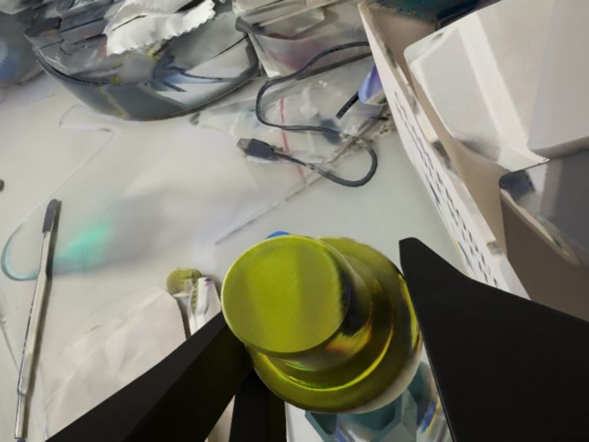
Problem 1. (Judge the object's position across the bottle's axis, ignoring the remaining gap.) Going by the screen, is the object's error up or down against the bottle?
The error is up on the screen.

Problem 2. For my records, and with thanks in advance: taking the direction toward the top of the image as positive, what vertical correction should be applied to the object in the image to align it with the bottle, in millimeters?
-4.7 mm

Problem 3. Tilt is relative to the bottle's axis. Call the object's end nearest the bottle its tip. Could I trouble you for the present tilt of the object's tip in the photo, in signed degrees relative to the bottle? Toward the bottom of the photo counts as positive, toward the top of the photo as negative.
-15°

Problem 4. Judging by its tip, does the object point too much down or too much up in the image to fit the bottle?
up

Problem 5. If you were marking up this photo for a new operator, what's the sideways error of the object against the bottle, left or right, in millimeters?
Right, 5.5 mm

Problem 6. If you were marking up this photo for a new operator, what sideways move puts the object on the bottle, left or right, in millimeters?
Left, 5.5 mm

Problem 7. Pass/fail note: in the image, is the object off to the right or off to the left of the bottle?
Off to the right

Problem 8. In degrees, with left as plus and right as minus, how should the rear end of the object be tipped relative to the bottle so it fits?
+4°

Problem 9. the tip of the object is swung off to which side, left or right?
left
